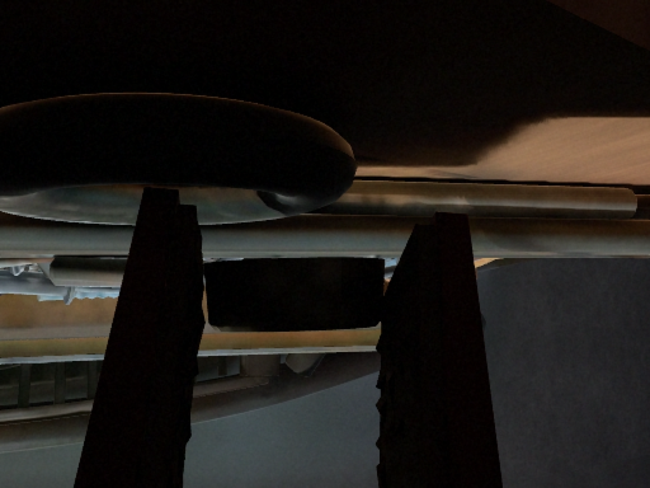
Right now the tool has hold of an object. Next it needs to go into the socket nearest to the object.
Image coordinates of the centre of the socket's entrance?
(160, 207)

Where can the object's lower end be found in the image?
(294, 262)

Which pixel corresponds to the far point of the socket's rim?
(169, 221)

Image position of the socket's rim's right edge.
(286, 206)

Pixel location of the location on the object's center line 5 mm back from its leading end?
(295, 301)

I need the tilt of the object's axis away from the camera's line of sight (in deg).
87°

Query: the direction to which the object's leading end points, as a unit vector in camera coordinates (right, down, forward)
[-0.03, -1.00, 0.07]

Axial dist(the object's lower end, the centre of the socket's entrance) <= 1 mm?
No

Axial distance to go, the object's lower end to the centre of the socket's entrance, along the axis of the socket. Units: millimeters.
7.9 mm

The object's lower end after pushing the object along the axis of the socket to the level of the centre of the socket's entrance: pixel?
(293, 200)

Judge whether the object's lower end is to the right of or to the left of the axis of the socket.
Right

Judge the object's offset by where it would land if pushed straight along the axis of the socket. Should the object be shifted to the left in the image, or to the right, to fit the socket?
It should be shifted to the left.

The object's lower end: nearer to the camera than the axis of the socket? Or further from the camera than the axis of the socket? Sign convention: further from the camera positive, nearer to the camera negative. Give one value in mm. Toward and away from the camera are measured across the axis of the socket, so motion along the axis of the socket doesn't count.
-5.1

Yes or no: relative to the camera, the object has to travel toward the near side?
No

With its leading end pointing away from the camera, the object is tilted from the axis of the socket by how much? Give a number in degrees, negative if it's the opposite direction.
-1
